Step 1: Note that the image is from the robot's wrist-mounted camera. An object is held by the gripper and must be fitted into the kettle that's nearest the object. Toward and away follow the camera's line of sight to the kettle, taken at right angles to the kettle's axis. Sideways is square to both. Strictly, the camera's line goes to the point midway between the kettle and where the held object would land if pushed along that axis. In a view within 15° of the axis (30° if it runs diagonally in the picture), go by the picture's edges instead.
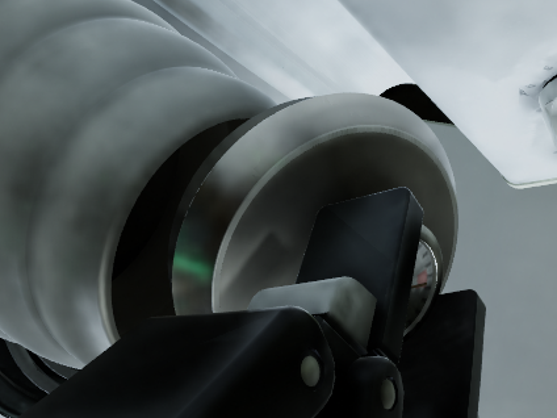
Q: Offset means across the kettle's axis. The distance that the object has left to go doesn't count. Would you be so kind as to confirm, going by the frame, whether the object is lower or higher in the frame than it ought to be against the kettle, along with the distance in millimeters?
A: Higher, 11.9 mm
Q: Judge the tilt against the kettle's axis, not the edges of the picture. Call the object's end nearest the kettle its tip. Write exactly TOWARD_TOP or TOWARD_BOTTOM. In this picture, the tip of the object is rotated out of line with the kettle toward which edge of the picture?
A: TOWARD_TOP
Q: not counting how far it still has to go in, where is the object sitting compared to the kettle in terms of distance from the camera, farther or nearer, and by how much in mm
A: farther, 1.8 mm
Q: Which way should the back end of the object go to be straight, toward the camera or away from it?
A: Away from the camera, by 20°.
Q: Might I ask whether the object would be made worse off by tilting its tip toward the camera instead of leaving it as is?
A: No
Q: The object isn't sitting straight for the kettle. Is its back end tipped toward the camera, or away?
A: Toward
